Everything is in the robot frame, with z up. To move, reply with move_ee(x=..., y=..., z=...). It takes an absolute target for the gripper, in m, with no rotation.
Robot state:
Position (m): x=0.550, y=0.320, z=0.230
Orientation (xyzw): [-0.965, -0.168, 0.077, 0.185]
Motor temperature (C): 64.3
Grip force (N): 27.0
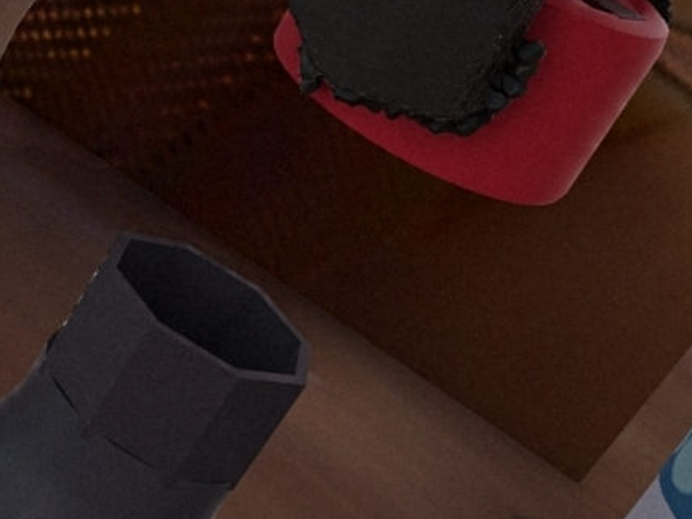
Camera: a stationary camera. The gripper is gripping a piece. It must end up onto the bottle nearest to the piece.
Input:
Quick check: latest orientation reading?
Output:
[-0.965, -0.168, 0.077, 0.185]
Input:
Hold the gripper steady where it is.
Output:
move_ee(x=0.550, y=0.320, z=0.230)
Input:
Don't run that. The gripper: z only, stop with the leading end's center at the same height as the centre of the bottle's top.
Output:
move_ee(x=0.550, y=0.320, z=0.199)
